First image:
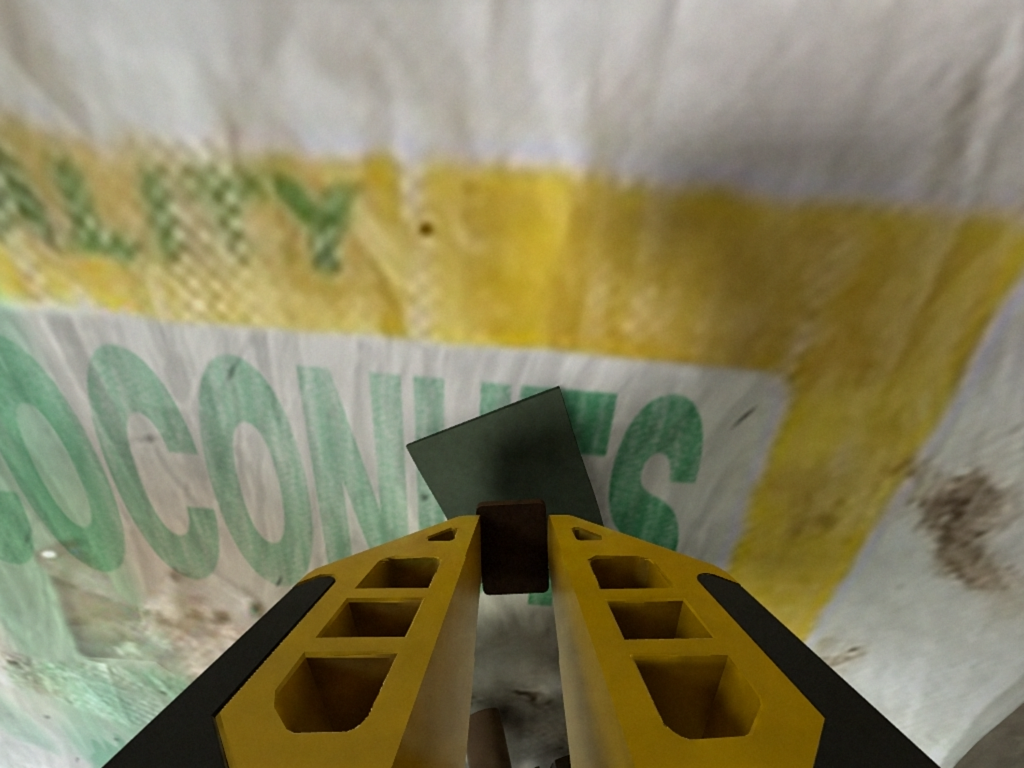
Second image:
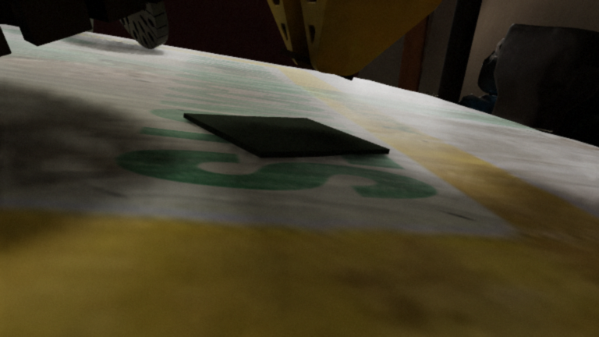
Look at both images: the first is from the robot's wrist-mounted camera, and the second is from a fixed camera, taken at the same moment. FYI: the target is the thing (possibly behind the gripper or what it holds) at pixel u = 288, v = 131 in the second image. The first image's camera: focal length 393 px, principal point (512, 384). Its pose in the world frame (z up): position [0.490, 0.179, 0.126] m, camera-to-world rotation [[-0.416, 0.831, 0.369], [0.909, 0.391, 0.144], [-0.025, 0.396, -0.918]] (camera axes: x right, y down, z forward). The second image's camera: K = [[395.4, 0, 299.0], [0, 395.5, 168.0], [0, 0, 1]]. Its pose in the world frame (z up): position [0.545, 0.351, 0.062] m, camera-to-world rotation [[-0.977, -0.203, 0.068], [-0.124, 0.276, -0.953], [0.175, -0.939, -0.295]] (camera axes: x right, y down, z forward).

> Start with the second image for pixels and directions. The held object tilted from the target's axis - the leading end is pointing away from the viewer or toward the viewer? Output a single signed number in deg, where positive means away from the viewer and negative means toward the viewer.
-2

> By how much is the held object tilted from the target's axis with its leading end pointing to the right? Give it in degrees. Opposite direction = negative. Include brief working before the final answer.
Leading end at (315, 66)
10 mm back along its center line: (325, 38)
If it were straight, that would be at (320, 37)
The difference has a component of 5.1 px to the right
At about 2.9 px/mm, that's 5.1 / 2.9 = 1.8 mm
Its back end leans asin(1.8 / 10) = 10° that way, so its leading end points to the left
So: -10

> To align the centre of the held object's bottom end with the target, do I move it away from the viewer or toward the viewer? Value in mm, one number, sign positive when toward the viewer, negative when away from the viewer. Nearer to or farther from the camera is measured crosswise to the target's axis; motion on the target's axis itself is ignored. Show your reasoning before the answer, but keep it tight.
The second image: leading end at (315, 66), target at (288, 131)
The first image: leading end at (513, 545), target at (515, 498)
Let g be the gap along the axis, d the offset away from the second image's camera, and s the offset to the right in the second image
s ≈ 5.5 mm
In the second image it looks 23.9 mm out along the axis: 0.98 g + 0.21 d = 23.9
In the first image it looks -0.1 mm across the axis (right is positive): -0.95 d + 0.31 s = -0.1
Solving: g = 24.0 mm, d = 1.9 mm
So: 1.9

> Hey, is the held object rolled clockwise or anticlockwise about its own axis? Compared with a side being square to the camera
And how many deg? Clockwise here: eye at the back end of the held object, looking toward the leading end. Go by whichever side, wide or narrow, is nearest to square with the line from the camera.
Anticlockwise, 24°

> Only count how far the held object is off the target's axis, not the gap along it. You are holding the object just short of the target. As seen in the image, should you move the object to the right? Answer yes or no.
No

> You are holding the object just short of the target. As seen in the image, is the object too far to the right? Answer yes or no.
Yes
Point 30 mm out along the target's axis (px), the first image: (512, 584)
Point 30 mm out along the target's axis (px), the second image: (302, 46)
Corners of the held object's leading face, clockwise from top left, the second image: (278, 52), (334, 74), (353, 81), (292, 58)
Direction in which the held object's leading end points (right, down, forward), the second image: [-0.35, 0.90, 0.25]
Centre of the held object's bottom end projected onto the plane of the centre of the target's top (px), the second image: (303, 133)
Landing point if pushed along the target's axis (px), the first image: (515, 482)

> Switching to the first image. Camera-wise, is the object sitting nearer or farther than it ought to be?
nearer

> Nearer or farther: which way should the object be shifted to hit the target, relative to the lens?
Farther
